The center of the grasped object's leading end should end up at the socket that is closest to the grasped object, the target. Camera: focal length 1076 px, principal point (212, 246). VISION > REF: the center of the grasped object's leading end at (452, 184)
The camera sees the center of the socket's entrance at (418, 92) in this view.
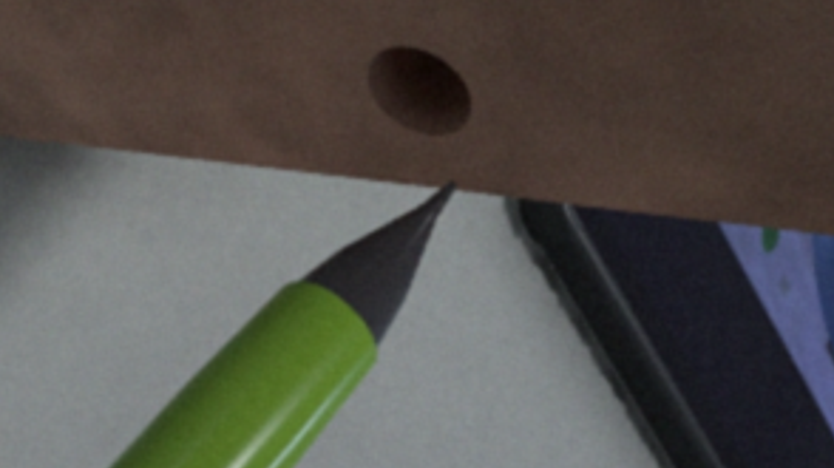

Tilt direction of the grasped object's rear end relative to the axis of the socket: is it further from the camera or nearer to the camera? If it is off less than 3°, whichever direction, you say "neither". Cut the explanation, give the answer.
neither
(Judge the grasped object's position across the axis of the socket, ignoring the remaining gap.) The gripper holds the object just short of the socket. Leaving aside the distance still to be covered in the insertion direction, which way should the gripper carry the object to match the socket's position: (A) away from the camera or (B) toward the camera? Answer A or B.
A
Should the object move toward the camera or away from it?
away
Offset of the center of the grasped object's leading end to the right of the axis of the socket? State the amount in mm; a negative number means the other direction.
7.1
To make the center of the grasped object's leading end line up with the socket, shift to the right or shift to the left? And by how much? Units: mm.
left, 7.1 mm
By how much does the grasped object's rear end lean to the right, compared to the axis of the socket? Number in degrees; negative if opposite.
-8
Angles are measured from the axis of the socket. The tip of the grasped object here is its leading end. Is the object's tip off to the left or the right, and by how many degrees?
The right, 8°
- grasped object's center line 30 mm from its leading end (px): (240, 424)
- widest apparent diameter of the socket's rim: 113 px
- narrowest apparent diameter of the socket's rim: 76 px
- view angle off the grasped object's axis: 50°
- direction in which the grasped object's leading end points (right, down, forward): [0.63, -0.62, 0.48]
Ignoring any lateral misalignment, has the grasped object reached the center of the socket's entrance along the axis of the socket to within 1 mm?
no
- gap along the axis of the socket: 8.5 mm
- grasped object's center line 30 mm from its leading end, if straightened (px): (282, 460)
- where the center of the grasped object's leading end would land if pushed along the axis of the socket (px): (492, 120)
